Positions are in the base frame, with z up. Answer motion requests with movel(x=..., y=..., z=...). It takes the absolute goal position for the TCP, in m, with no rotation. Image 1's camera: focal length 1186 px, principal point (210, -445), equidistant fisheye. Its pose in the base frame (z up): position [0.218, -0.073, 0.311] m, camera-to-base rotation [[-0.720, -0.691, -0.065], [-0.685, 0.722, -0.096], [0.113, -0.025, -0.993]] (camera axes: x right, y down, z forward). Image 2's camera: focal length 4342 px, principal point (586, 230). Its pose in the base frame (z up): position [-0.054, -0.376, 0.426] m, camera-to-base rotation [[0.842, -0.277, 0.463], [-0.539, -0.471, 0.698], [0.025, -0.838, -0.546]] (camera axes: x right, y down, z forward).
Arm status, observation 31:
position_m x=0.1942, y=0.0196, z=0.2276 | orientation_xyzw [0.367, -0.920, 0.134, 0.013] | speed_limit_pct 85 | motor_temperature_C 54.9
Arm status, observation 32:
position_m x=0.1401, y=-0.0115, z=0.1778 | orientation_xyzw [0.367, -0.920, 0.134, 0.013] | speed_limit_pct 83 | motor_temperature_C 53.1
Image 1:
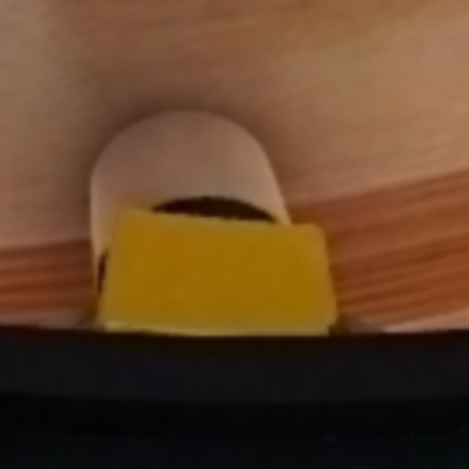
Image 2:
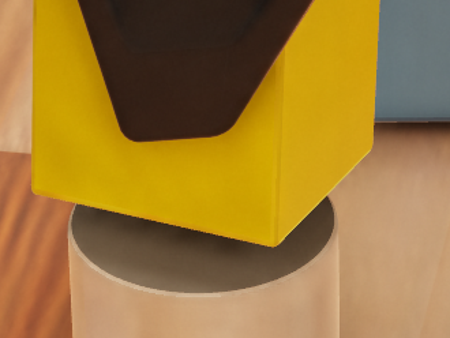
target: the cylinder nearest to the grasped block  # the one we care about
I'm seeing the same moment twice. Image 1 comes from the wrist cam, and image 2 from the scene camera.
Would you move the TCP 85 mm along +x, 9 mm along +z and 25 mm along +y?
movel(x=0.2251, y=0.0135, z=0.1868)

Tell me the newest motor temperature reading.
53.1 C

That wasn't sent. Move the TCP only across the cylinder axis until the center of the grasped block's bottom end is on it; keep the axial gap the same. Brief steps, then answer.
Now at x=0.1401, y=-0.0115, z=0.1778
Move by x=-0.0001, y=0.0006, z=0.0000
x: 0.1401 - 0.0001 = 0.1400
y: -0.0115 + 0.0006 = -0.0109
z: 0.1778 + 0.0000 = 0.1778
Answer: movel(x=0.1400, y=-0.0109, z=0.1778)
